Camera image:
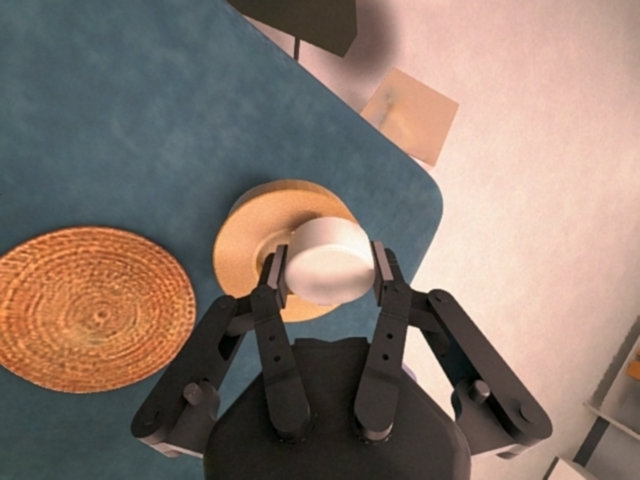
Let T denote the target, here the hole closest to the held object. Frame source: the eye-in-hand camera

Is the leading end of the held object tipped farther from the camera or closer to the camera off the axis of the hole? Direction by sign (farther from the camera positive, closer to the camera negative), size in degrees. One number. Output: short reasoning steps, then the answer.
If it were straight, the held object would be seen about 30° from end-on
It's seen about 44° from end-on
Its back end leans 44 - 30 = 14° farther from the camera, so its leading end points closer to the camera
Answer: -14

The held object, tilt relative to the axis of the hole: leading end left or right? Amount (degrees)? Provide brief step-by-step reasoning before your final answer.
Leading end at (328, 249)
20 mm back along its center line: (329, 271)
If it were straight, that would be at (334, 264)
The difference has a component of 5.8 px left
At about 1.64 px/mm, that's 5.8 / 1.64 = 3.5 mm
Its back end leans asin(3.5 / 20) = 10° that way, so its leading end points right
Answer: right, 10°

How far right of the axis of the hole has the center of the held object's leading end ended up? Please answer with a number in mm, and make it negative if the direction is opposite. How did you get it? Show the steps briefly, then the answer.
Leading end at (328, 249), hole at (293, 265)
Gap along the axis ≈ 14.6 mm
Pushed straight in, it lands at (325, 239)
Its miss has a component of 36.2 px right
Scale that way ≈ 1.35 px/mm
Offset = 36.2 / 1.35 = 26.8 mm
Answer: 26.8

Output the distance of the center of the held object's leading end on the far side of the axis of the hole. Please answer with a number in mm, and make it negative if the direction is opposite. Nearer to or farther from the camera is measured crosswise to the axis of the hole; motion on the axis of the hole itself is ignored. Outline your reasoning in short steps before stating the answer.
Leading end at (328, 249), hole at (293, 265)
Gap along the axis ≈ 14.6 mm
Pushed straight in, it lands at (325, 239)
Its miss has a component of 18.7 px closer to the camera
Scale that way ≈ 1.17 px/mm
Offset = 18.7 / 1.17 = 16.0 mm
Answer: -16.0

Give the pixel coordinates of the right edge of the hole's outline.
(329, 257)

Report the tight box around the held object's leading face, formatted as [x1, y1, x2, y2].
[288, 216, 369, 275]

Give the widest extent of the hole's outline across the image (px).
74 px

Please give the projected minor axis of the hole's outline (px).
63 px

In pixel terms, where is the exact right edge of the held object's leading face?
(369, 245)

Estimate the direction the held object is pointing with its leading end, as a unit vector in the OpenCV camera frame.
[0.01, -0.67, 0.75]
